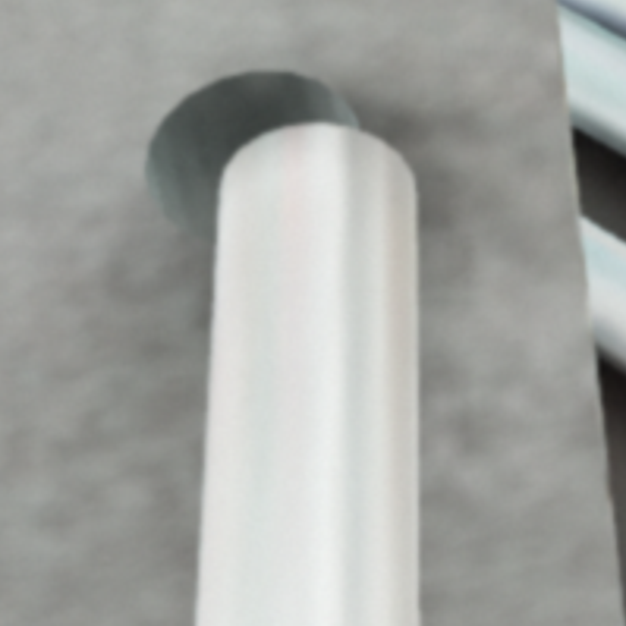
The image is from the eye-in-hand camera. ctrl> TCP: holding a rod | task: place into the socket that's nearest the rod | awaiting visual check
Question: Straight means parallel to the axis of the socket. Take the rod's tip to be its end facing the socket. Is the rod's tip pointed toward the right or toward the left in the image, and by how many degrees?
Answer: Toward the right, 13°
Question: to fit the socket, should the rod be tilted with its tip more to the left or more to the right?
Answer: left
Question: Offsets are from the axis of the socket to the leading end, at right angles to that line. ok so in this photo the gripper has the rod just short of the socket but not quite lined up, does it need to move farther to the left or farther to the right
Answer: farther to the left
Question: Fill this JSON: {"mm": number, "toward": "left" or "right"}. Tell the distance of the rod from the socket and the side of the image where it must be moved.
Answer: {"mm": 3.1, "toward": "left"}
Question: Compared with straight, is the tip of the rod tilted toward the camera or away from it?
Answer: The tip is tilted 4° toward the camera.
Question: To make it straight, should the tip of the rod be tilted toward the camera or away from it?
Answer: The tip should be tilted 4° away from the camera.
